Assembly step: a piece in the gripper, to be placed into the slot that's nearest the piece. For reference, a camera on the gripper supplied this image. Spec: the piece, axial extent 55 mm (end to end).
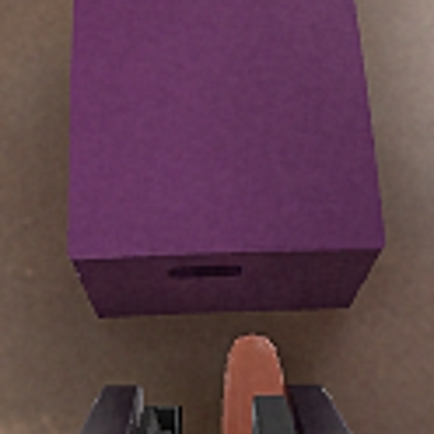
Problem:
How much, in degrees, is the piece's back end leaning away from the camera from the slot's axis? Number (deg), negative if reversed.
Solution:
1
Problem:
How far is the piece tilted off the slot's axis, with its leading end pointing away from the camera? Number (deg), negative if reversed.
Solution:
-1
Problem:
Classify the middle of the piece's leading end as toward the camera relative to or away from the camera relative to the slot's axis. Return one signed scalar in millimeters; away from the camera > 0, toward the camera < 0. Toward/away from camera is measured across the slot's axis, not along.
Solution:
-1.4
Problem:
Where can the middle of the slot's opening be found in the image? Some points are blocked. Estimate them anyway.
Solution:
(206,271)
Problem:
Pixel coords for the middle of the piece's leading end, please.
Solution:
(251,335)
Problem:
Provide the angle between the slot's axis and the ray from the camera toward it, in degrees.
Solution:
71°
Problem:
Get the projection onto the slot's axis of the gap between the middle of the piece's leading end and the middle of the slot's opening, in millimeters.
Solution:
7.9 mm
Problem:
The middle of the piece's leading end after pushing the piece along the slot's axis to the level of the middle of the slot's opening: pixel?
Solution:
(247,265)
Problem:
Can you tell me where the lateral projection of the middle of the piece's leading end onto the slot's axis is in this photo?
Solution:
(209,340)
